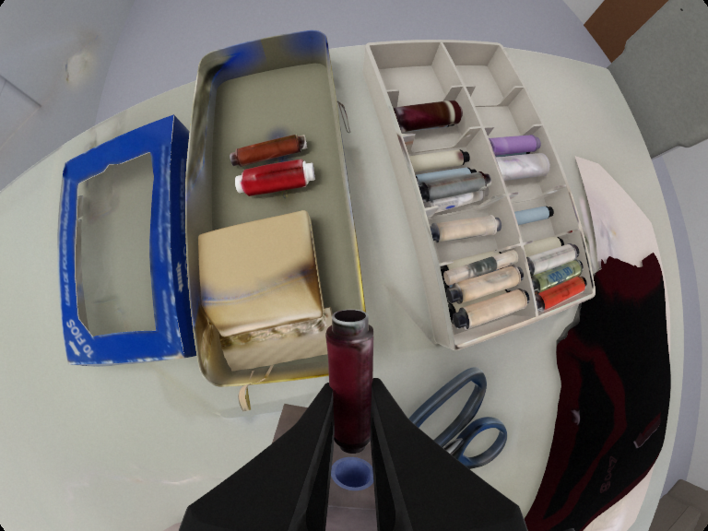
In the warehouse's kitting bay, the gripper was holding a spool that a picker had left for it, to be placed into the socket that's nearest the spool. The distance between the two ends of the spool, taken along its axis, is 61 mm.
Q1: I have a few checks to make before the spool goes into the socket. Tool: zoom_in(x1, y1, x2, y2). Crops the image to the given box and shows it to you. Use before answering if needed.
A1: zoom_in(250, 320, 460, 530)
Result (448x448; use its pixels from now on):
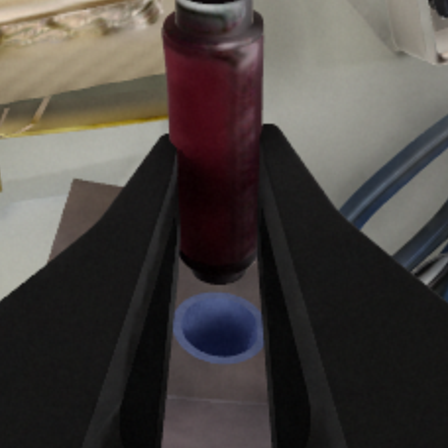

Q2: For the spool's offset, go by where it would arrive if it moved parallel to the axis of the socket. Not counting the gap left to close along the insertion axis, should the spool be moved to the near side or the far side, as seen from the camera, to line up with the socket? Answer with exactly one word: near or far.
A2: far

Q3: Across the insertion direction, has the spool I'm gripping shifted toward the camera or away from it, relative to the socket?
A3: It has shifted toward the camera.

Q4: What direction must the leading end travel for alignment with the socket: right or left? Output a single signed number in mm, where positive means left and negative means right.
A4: -3.3

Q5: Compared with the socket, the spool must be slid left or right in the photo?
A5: Right

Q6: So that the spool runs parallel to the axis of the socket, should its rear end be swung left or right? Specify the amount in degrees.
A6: 9 degrees right

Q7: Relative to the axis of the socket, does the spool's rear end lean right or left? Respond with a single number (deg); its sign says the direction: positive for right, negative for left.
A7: -9

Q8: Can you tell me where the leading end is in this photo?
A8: [219, 264]

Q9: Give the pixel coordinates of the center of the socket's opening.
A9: [220, 326]

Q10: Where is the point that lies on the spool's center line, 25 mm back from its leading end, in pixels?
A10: [217, 172]

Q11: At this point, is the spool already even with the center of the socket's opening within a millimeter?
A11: no

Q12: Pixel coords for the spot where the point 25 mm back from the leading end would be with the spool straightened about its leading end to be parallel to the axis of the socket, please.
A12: [239, 173]

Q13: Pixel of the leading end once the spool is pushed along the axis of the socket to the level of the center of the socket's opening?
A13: [203, 331]
